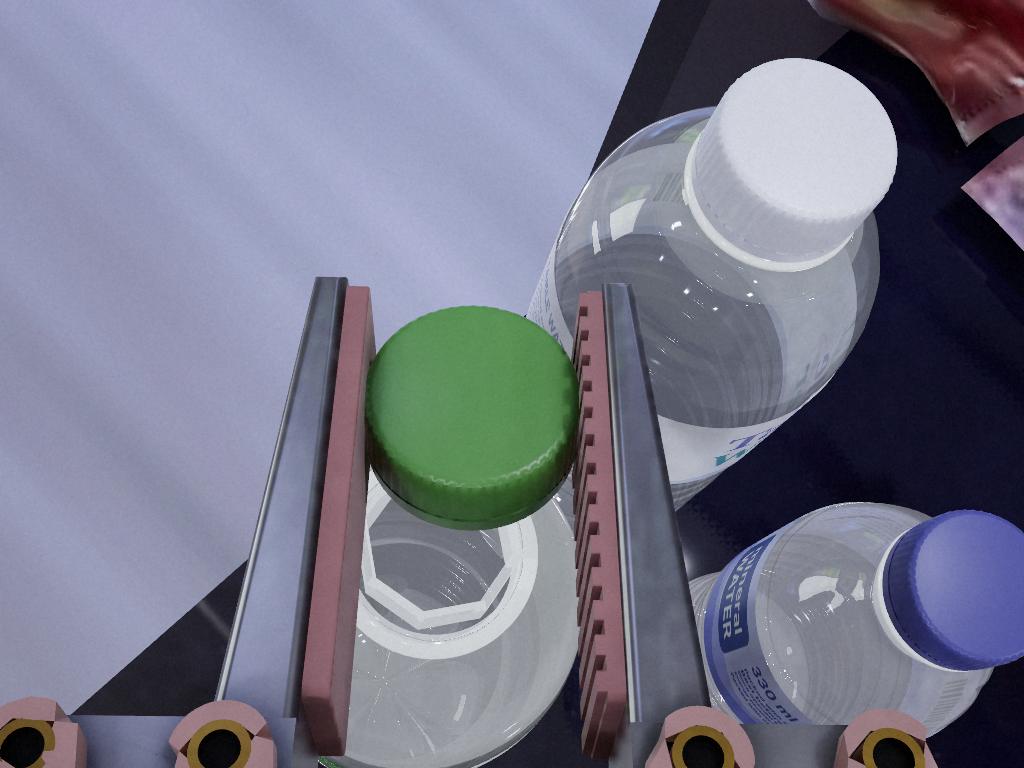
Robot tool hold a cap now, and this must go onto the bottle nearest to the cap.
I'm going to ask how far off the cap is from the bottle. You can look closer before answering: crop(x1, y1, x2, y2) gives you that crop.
crop(290, 300, 750, 760)
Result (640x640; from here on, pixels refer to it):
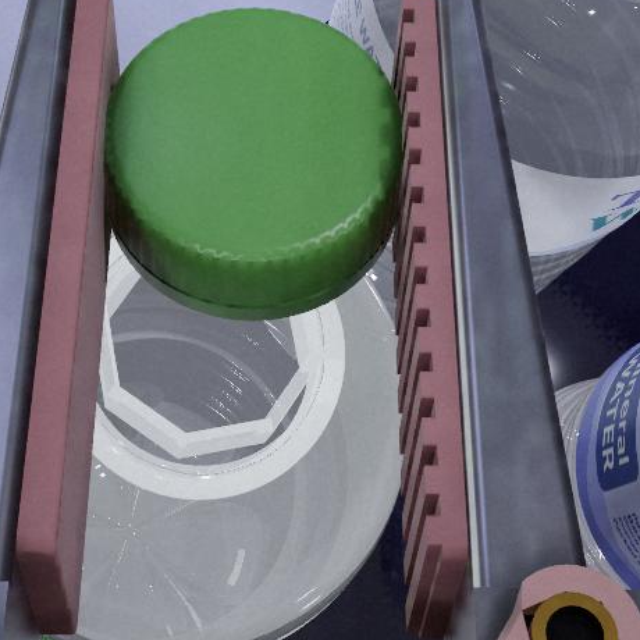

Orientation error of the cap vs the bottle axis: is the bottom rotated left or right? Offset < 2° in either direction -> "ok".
Right

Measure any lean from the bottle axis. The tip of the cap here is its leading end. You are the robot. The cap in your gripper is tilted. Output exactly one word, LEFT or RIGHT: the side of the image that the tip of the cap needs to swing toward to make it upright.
LEFT

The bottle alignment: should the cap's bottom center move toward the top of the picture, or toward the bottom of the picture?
Down

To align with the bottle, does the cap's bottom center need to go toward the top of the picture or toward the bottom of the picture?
Down

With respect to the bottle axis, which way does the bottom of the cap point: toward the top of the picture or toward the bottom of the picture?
Down
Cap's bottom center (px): (253, 187)
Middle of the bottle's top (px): (208, 330)
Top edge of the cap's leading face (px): (254, 65)
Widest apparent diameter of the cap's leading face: 293 px
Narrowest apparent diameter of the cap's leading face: 254 px
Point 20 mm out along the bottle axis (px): (226, 284)
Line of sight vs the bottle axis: 13°

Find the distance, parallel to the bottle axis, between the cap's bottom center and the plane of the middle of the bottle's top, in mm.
Can't tell exactly when looking along the axis: roughly 0 to 18 mm. A side view would settle it.
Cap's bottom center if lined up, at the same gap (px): (215, 311)
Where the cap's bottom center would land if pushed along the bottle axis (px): (244, 211)
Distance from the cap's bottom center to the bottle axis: 13.1 mm
